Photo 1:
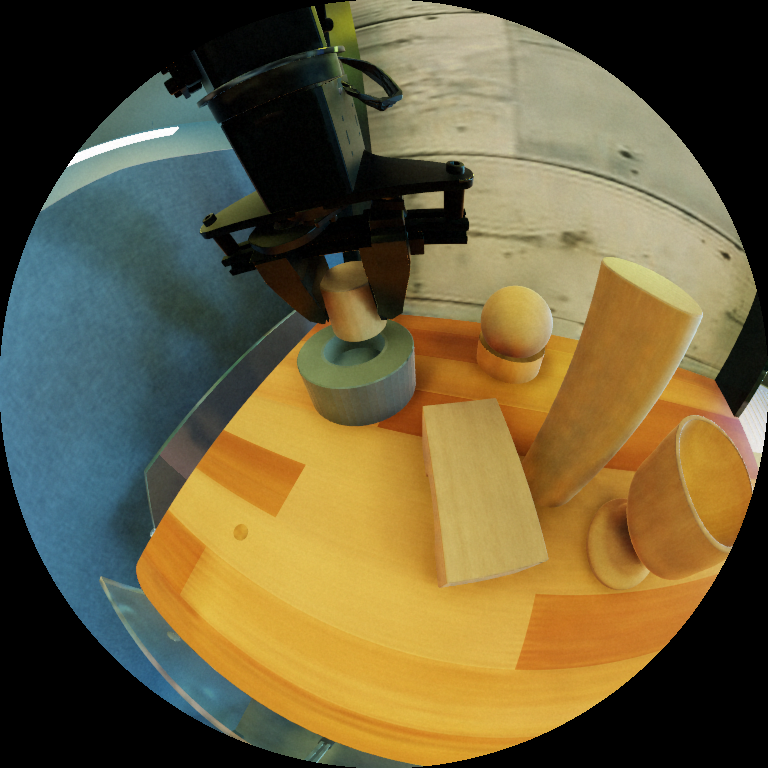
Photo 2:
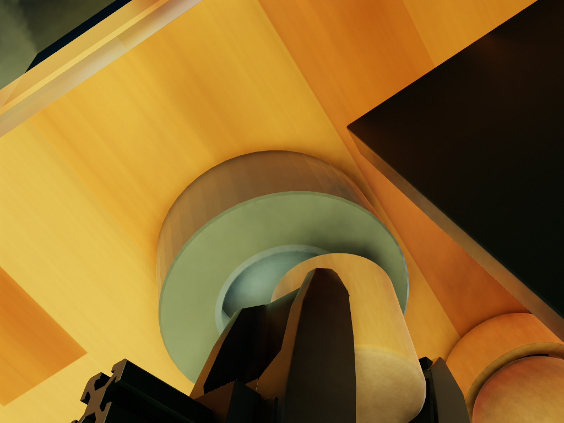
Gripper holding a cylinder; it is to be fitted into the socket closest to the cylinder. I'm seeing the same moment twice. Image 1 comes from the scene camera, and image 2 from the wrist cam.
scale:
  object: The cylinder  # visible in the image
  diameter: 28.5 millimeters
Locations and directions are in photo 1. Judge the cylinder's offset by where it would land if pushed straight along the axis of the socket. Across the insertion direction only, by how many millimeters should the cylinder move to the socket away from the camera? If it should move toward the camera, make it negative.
-8.8 mm
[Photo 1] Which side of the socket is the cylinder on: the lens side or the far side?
the far side
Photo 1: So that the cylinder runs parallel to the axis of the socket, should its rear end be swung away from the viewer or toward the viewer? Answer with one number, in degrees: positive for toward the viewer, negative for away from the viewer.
-9
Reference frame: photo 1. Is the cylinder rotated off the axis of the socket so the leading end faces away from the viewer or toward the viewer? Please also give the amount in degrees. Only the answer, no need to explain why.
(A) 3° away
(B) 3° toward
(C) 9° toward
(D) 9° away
D
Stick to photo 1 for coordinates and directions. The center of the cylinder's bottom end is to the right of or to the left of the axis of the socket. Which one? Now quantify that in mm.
right, 5.4 mm
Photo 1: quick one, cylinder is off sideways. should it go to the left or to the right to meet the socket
to the left
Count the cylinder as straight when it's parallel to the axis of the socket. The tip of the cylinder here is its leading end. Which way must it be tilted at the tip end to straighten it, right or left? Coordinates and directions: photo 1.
left
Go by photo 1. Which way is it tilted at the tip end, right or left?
right
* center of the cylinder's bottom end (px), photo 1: (359, 323)
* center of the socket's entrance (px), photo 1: (353, 345)
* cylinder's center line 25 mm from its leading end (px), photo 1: (349, 282)
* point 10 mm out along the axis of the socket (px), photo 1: (350, 329)
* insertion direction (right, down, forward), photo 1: [0.11, 0.72, 0.68]
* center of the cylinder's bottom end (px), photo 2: (332, 303)
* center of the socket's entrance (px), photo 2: (288, 309)
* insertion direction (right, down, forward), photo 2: [-0.19, -0.42, 0.89]
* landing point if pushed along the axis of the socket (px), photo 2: (324, 286)
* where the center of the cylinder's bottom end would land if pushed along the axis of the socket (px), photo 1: (362, 334)
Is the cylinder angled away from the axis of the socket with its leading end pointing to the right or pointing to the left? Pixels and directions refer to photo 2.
right
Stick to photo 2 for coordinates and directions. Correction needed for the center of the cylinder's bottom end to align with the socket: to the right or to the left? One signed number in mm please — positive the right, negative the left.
-10.1
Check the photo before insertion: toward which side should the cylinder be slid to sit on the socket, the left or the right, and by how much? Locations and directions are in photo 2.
The left, 10.1 mm
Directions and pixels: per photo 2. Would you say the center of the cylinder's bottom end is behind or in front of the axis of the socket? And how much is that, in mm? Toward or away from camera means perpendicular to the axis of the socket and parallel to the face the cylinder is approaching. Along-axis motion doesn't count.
in front, 2.0 mm
